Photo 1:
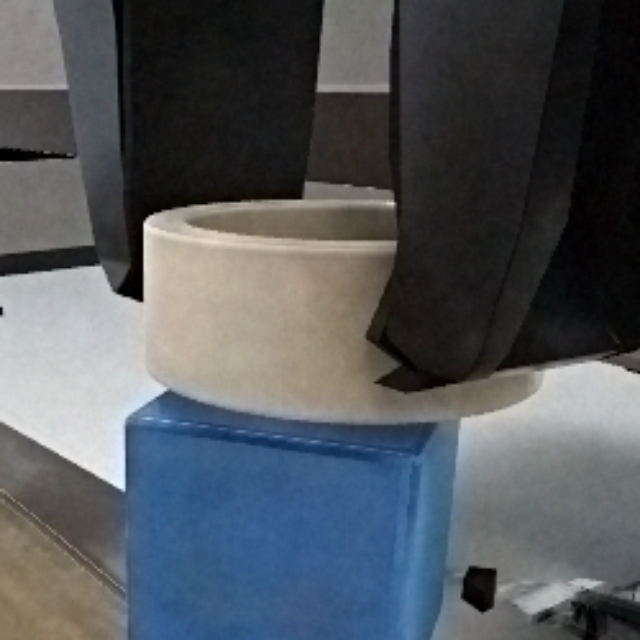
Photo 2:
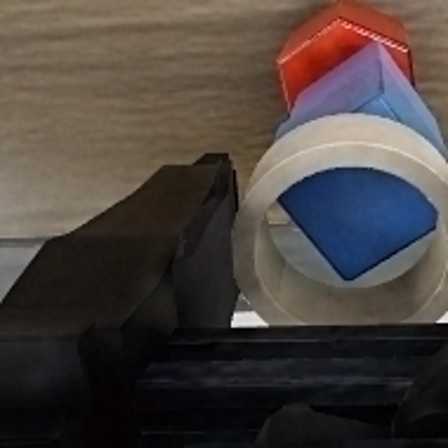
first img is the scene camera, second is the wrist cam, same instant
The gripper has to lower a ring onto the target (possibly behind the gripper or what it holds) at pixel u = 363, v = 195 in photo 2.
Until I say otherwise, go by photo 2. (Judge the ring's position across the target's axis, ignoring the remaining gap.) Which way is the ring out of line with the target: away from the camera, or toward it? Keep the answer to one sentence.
It is out of line away from the camera.
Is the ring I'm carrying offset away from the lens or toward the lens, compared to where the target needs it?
It's offset away from the lens.
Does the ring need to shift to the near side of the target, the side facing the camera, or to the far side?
near
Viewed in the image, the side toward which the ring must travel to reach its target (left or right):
Right
